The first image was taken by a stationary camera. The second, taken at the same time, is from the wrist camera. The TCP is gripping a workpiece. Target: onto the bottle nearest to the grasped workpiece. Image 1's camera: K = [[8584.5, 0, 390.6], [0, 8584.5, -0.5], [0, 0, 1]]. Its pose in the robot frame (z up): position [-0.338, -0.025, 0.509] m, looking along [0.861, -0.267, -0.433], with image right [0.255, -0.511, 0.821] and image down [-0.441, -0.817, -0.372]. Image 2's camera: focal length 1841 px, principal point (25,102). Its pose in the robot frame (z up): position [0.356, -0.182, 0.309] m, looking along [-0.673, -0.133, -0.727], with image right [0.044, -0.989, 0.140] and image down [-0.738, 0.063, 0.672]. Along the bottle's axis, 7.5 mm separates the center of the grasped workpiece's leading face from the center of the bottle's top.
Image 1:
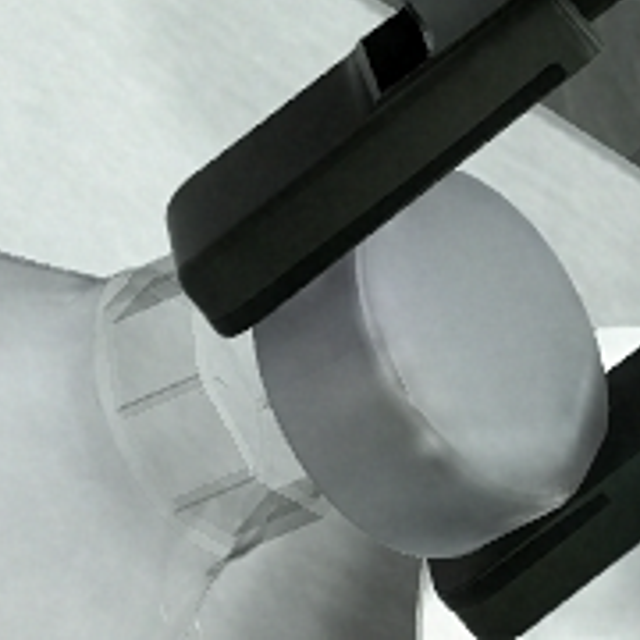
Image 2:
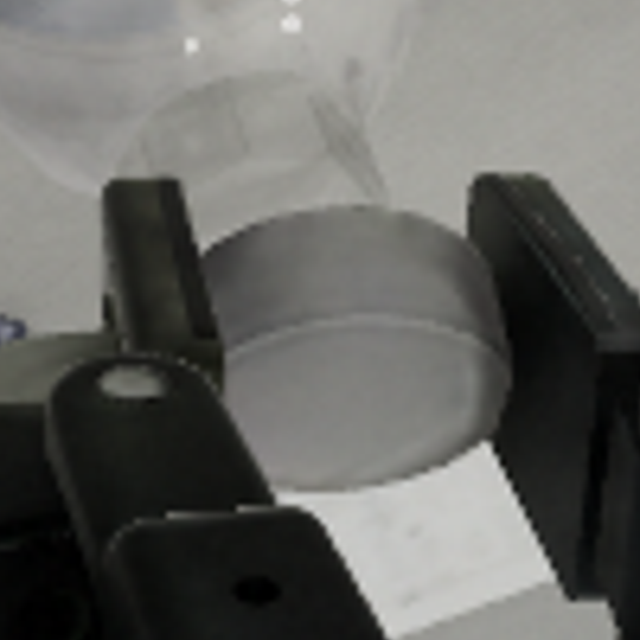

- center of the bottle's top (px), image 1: (274,372)
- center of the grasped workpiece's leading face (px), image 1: (376,389)
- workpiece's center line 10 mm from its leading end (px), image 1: (468,341)
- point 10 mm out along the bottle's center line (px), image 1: (378,328)
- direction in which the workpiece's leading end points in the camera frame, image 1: [-0.72, 0.41, 0.56]
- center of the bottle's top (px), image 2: (263,235)
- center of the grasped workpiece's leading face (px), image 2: (326,299)
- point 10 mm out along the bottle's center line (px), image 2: (289,316)
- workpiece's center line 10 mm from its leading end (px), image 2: (341,394)
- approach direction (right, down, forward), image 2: [-0.14, -0.67, 0.73]
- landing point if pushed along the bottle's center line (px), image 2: (306,239)
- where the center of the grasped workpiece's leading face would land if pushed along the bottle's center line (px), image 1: (298,423)
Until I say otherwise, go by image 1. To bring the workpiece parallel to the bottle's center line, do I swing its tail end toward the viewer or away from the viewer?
away
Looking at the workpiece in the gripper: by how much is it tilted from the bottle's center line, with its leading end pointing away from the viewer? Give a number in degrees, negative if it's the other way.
8
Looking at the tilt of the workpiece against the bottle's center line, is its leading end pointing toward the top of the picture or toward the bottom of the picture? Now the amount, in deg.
down, 4 degrees
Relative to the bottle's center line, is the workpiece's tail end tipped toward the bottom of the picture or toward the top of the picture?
up
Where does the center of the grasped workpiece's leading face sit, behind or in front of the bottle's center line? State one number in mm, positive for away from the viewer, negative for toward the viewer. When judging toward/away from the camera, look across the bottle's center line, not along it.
0.4
